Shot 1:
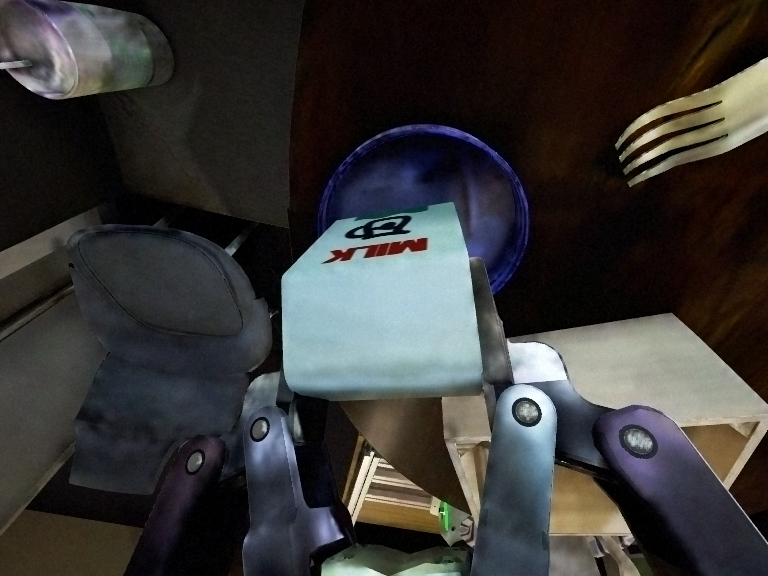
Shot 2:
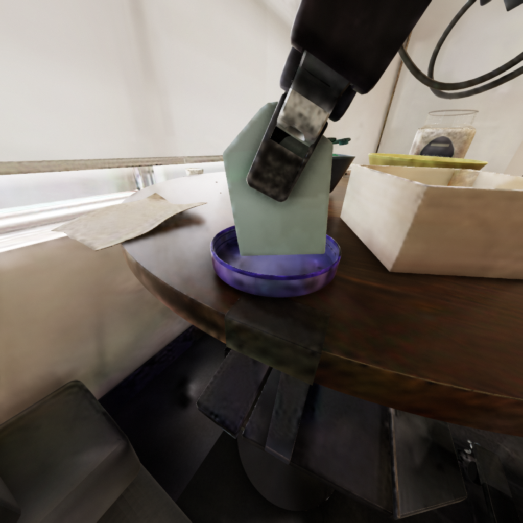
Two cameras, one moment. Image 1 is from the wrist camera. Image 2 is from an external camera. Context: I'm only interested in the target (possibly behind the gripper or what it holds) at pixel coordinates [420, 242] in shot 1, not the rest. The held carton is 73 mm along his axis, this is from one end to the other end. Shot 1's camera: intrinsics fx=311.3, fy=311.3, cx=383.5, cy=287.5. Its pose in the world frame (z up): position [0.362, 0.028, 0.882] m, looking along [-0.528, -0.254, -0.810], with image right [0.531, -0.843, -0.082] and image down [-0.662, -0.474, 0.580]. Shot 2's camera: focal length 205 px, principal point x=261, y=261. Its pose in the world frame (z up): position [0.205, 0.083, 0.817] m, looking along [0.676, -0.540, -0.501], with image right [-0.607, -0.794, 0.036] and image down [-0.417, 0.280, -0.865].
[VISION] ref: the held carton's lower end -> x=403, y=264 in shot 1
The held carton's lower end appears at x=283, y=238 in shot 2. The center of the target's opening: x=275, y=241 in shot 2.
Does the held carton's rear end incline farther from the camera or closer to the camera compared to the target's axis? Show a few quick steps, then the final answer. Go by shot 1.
If it were straight, the held carton would be seen about 31° from end-on
It's seen about 25° from end-on
Its rear end leans 31 - 25 = 6° closer to the camera, so its leading end points farther from the camera
So: Closer
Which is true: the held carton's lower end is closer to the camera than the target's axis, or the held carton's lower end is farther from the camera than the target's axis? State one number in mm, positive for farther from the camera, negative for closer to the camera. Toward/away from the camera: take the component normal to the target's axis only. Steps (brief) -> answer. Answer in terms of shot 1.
Shot 1: leading end at x=403, y=264, target at x=420, y=242
Shot 2: leading end at x=283, y=238, target at x=275, y=241
Let g be the gap along the axis, d the offset away from shot 1's camera, and s the offset to the right in shot 1
s ≈ -7.5 mm
In shot 1 it looks 9.6 mm out along the axis: 0.46 g + 0.89 d + 0.05 s = 9.6
In shot 2 it looks 3.0 mm out along the axis: 0.91 g - 0.09 d + 0.4 s = 3.0
Solving: g = 7.3 mm, d = 7.4 mm
So: +7.4
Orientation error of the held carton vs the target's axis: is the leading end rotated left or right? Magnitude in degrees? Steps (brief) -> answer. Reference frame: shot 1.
Leading end at x=403, y=264
50 mm back along its center line: x=392, y=329
If it were straight, that would be at x=398, y=344
The difference has a component of 6.2 px left
At about 3.12 px/mm, that's 6.2 / 3.12 = 2.0 mm
Its rear end leans asin(2.0 / 50) = 2° that way, so its leading end points right
So: Right, 2 degrees
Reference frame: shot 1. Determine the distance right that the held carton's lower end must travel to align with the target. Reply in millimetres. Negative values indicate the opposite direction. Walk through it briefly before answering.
Leading end at x=403, y=264, target at x=420, y=242
Gap along the axis ≈ 7.3 mm
Pushed straight in, it lands at x=404, y=256
Its miss has a component of 16.1 px left
Scale that way ≈ 2.15 px/mm
Offset = 16.1 / 2.15 = 7.5 mm
So: +7.5
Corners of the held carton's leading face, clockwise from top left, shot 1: x=336, y=219, x=456, y=200, x=465, y=305, x=361, y=315
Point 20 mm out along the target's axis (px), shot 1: x=420, y=265
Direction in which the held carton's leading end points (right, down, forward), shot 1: [0.12, -0.48, 0.87]
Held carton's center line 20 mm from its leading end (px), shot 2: x=282, y=209
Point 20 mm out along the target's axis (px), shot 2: x=277, y=215
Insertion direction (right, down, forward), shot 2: [-0.04, 0.86, 0.50]
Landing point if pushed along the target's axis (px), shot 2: x=282, y=247
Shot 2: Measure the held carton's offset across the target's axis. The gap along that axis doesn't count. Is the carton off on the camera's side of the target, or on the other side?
the camera's side
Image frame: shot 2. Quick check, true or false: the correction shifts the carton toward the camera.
False
